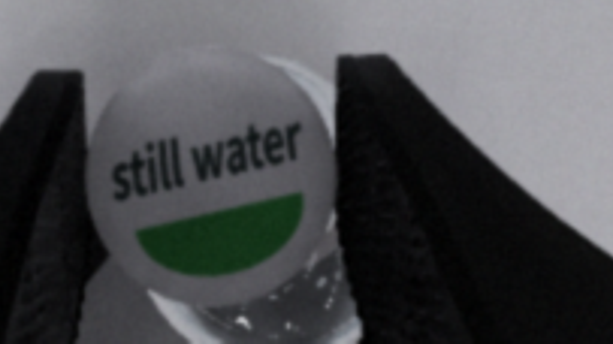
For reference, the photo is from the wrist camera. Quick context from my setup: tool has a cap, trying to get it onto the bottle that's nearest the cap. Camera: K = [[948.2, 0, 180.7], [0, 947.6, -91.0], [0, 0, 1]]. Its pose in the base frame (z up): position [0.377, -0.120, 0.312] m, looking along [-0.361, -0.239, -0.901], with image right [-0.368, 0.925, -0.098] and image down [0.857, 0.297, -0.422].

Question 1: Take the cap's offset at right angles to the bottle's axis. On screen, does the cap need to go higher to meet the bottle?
Yes
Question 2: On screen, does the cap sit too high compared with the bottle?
No
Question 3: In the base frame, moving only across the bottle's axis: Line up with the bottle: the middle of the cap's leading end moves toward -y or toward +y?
+y
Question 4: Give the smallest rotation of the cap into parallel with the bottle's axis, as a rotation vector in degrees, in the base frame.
[11, -13, 0]
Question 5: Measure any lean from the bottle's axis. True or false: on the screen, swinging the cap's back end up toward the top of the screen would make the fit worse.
False
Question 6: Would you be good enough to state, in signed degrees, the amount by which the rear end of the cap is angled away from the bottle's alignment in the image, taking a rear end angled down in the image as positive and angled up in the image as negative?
+16°
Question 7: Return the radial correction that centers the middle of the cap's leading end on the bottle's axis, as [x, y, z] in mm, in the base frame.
[-6.3, 4.9, 0.0]
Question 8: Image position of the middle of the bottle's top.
[260, 141]
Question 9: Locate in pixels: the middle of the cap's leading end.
[208, 165]
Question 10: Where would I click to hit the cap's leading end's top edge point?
[208, 46]
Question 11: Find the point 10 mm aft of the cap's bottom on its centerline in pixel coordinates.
[211, 173]
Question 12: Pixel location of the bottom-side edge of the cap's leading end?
[209, 288]
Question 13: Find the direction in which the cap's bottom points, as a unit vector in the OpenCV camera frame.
[0.00, 0.16, 0.99]
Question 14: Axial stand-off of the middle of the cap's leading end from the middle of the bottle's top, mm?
Unclear when looking along the axis: roughly 0 to 9 mm. A look from the side would help.
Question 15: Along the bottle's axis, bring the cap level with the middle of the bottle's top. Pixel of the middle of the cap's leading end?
[211, 172]
